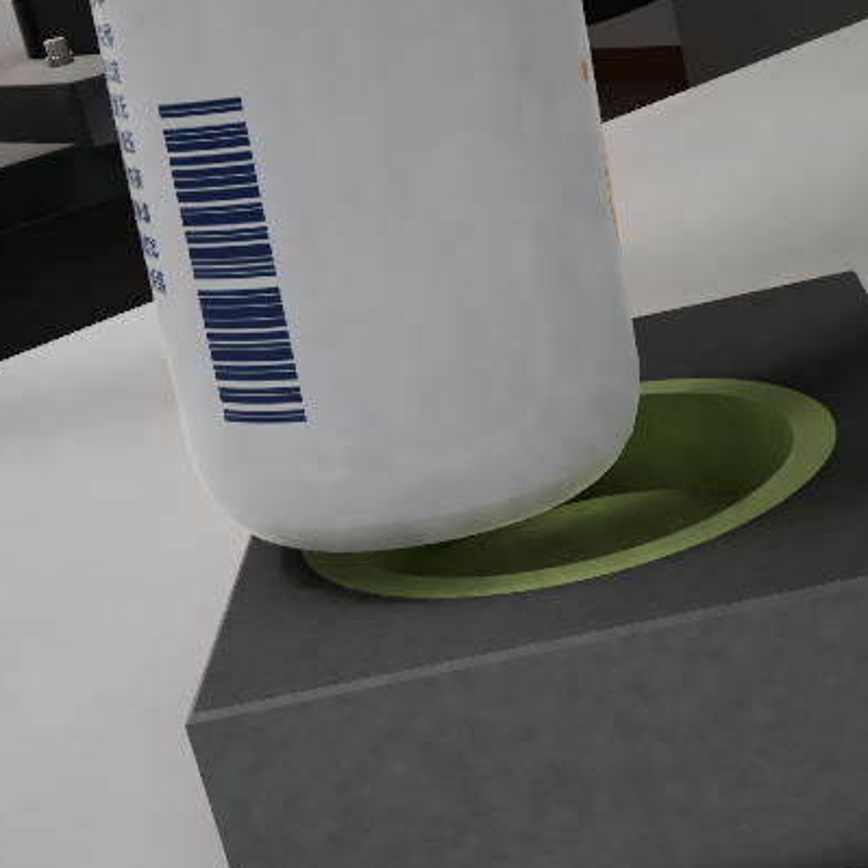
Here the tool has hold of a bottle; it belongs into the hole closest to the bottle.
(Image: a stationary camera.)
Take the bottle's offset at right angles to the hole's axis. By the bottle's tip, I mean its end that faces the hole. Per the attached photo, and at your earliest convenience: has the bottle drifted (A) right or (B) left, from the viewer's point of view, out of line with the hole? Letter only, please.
B
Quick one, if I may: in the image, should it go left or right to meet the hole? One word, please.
right
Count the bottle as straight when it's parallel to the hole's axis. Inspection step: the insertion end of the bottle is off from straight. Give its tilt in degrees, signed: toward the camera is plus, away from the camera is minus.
3°
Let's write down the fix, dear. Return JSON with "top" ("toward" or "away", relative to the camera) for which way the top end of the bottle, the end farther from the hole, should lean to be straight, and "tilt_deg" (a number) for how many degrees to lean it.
{"top": "toward", "tilt_deg": 3}
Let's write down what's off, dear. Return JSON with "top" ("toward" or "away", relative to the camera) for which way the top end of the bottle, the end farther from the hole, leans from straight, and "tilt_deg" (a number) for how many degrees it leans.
{"top": "away", "tilt_deg": 3}
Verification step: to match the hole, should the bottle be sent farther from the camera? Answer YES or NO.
YES
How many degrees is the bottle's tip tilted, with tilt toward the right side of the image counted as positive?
-4°
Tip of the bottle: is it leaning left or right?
Left.
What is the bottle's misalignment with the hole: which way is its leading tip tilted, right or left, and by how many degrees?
Left, 4 degrees
